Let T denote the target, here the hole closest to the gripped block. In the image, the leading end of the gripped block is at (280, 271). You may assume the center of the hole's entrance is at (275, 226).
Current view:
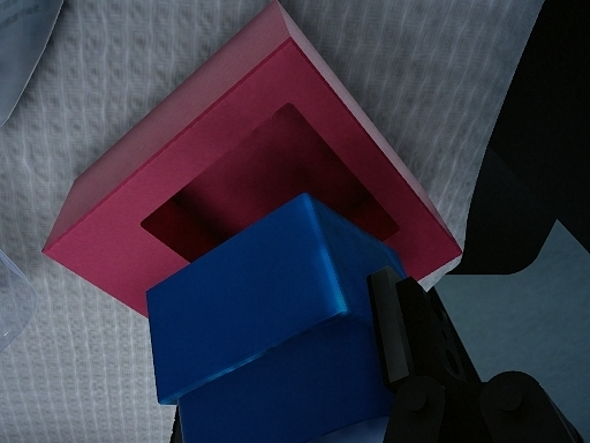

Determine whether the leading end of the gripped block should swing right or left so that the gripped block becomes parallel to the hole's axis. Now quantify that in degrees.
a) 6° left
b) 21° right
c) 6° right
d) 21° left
c

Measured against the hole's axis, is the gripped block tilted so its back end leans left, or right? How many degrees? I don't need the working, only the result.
6° right

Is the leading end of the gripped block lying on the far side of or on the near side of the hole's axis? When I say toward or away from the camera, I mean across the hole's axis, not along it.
Far side

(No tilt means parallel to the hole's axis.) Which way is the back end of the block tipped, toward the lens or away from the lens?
Away from the lens

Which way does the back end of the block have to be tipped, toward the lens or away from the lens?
Toward the lens

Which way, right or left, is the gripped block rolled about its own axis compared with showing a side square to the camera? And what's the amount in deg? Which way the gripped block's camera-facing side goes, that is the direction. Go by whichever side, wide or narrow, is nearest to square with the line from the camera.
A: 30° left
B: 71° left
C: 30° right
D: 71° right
A

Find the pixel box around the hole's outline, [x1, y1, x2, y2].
[138, 100, 401, 319]

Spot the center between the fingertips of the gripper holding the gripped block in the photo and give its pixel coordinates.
(298, 336)

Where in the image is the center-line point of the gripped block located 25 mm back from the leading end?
(299, 339)

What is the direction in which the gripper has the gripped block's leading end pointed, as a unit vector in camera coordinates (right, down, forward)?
[-0.25, -0.82, 0.51]

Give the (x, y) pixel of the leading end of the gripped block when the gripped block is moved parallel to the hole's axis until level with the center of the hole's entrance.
(276, 242)
